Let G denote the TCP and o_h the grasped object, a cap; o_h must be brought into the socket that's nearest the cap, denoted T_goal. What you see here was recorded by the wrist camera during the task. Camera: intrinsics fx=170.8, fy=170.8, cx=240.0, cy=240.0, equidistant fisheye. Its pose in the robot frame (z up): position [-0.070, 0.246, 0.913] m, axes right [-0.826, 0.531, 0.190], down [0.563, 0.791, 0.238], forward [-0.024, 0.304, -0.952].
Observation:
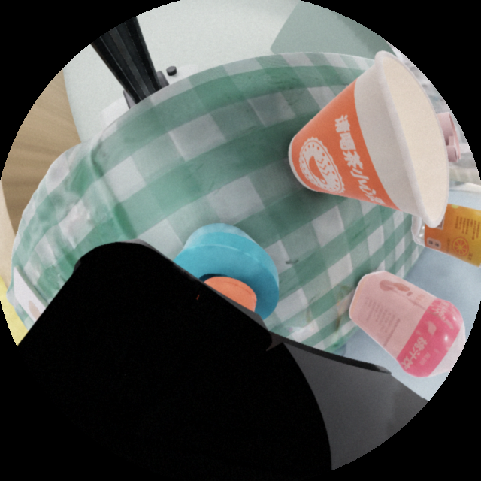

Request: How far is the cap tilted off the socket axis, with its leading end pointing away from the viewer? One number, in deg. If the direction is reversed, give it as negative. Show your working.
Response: Leading end at x=228, y=296
10 mm back along its center line: x=223, y=310
If it were straight, that would be at x=224, y=309
The difference has a component of 1.1 px away from the viewer
At about 1.11 px/mm, that's 1.1 / 1.11 = 1.0 mm
Its rear end leans asin(1.0 / 10) = 6° that way, so its leading end points toward the viewer
=> -6
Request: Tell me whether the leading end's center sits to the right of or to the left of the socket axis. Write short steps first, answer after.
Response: Leading end at x=228, y=296, socket at x=220, y=295
Gap along the axis ≈ 3.5 mm
Pushed straight in, it lands at x=229, y=292
Its miss has a component of 7.8 px to the right
Scale that way ≈ 1.66 px/mm
Offset = 7.8 / 1.66 = 4.7 mm
=> Right
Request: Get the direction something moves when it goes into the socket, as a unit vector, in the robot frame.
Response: [-0.40, 0.00, -0.91]
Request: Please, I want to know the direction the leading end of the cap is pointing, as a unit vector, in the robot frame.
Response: [-0.47, -0.07, -0.88]
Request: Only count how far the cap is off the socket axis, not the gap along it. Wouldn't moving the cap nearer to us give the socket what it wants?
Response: No
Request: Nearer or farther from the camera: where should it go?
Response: farther
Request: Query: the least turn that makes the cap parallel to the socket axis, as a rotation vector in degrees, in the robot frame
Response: [3, -4, -2]
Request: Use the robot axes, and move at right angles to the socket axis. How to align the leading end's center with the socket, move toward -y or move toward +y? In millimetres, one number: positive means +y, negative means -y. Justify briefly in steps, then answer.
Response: Move to the right ≈ -4.7 mm, along [-0.61, 0.75, 0.27]
Move away from the viewer ≈ 4.4 mm, along [0.69, 0.66, -0.30]
y: -4.7 × 0.75 + 4.4 × 0.66 = -0.6 mm
=> -0.6
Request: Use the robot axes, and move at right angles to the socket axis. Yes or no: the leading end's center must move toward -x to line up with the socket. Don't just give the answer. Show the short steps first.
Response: Move to the right ≈ -4.7 mm, along [-0.61, 0.75, 0.27]
Move away from the viewer ≈ 4.4 mm, along [0.69, 0.66, -0.30]
x: -4.7 × -0.61 + 4.4 × 0.69 = 5.9 mm
=> No
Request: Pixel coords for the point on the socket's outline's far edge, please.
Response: x=215, y=310
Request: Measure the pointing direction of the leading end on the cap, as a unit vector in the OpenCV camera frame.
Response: [0.18, -0.53, 0.83]
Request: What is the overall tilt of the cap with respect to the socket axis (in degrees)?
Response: 6°
